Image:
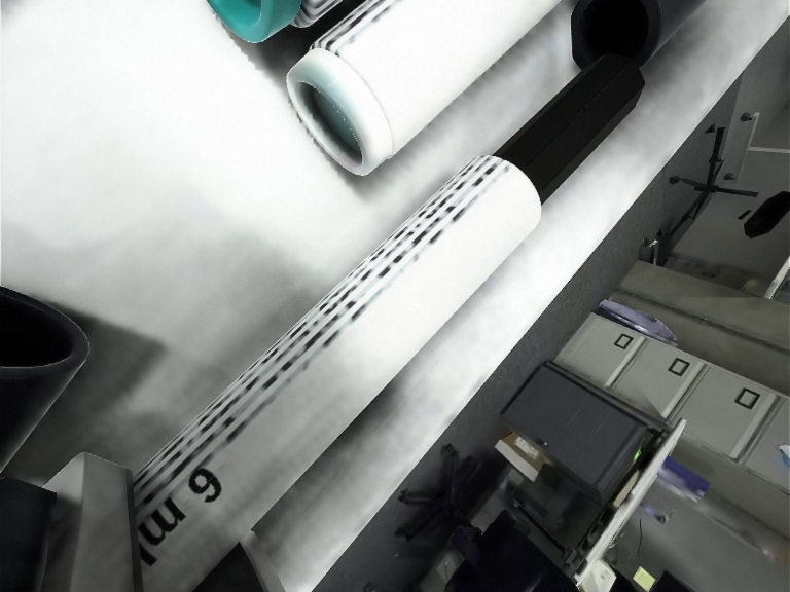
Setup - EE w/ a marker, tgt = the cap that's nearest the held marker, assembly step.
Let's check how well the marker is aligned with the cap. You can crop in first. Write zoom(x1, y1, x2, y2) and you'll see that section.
zoom(460, 0, 740, 280)
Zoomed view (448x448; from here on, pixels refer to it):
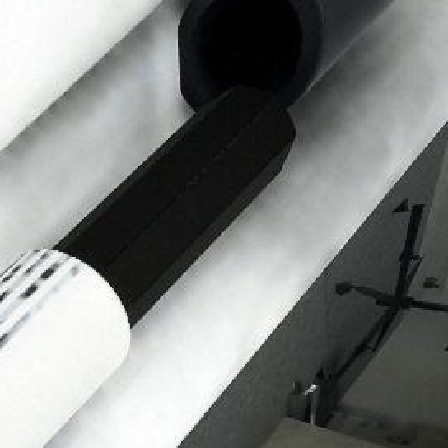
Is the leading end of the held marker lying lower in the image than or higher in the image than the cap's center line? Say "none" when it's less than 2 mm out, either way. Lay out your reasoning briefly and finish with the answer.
Leading end at (240, 139), cap at (242, 52)
Gap along the axis ≈ 8.4 mm
Pushed straight in, it lands at (275, 106)
Its miss has a component of 62.0 px down in the image
Scale that way ≈ 7.28 px/mm
Offset = 62.0 / 7.28 = 8.5 mm
Answer: lower
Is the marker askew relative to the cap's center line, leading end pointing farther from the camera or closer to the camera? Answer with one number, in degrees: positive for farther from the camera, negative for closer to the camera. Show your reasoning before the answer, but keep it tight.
If it were straight, the marker would be seen about 37° from end-on
It's seen about 36° from end-on
Its tail end leans 37 - 36 = 1° closer to the camera, so its leading end points farther from the camera
Answer: 1
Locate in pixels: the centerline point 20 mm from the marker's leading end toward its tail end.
(154, 224)
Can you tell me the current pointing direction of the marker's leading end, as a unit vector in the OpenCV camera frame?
[0.69, -0.68, 0.23]
